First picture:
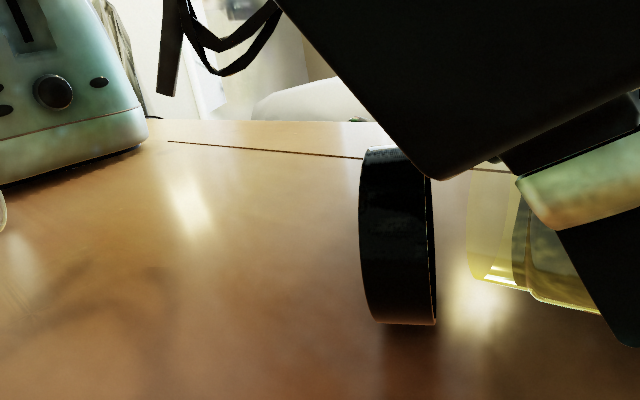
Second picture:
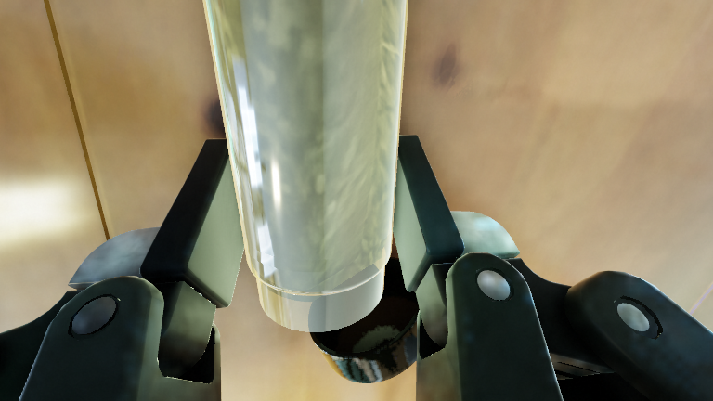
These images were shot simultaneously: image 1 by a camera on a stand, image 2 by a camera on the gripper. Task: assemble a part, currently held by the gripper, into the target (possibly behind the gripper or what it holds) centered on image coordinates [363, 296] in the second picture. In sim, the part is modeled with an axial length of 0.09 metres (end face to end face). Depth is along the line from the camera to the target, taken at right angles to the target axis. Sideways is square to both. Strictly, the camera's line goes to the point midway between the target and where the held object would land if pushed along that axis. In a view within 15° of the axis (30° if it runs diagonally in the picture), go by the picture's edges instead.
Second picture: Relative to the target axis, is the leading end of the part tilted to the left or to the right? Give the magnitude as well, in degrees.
Left, 21 degrees
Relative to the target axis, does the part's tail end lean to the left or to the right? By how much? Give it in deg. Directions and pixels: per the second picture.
Right, 21 degrees
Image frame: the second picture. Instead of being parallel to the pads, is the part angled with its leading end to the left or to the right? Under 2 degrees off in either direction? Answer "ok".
ok
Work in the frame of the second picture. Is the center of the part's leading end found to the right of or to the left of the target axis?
Left
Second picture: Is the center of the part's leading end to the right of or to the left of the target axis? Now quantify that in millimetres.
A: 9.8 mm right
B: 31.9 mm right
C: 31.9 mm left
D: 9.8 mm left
D
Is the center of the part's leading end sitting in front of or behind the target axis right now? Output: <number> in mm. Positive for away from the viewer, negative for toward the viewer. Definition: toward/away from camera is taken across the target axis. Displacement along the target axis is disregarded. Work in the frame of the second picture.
-0.5
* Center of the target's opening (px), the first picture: (431,231)
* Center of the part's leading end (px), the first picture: (491,201)
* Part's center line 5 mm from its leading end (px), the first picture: (512,203)
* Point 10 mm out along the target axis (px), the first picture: (474,230)
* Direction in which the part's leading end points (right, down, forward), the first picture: [-0.80, -0.11, 0.58]
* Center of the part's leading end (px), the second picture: (323,280)
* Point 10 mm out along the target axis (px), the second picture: (353,275)
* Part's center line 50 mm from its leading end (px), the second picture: (316,122)
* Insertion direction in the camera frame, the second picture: [0.35, 0.86, 0.38]
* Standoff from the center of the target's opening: 14.7 mm
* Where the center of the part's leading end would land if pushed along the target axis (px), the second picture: (339,311)
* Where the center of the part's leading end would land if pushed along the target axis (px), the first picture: (430,204)
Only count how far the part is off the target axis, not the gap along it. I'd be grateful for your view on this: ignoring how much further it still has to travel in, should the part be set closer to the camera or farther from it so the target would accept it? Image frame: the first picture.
closer
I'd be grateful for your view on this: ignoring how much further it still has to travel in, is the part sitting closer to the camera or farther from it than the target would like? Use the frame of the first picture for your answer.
farther
